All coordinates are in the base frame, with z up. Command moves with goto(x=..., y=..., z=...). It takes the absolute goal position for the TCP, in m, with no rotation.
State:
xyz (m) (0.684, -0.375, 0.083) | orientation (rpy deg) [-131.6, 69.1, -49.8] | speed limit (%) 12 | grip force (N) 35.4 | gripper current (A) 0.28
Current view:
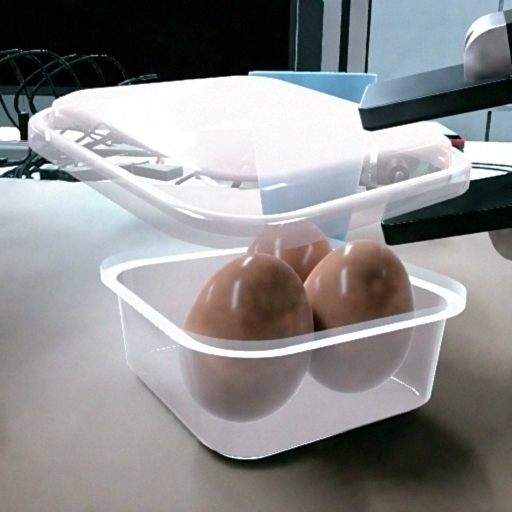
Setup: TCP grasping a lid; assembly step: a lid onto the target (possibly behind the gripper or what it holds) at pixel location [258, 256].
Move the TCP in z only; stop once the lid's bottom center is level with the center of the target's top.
goto(x=0.684, y=-0.375, z=0.052)
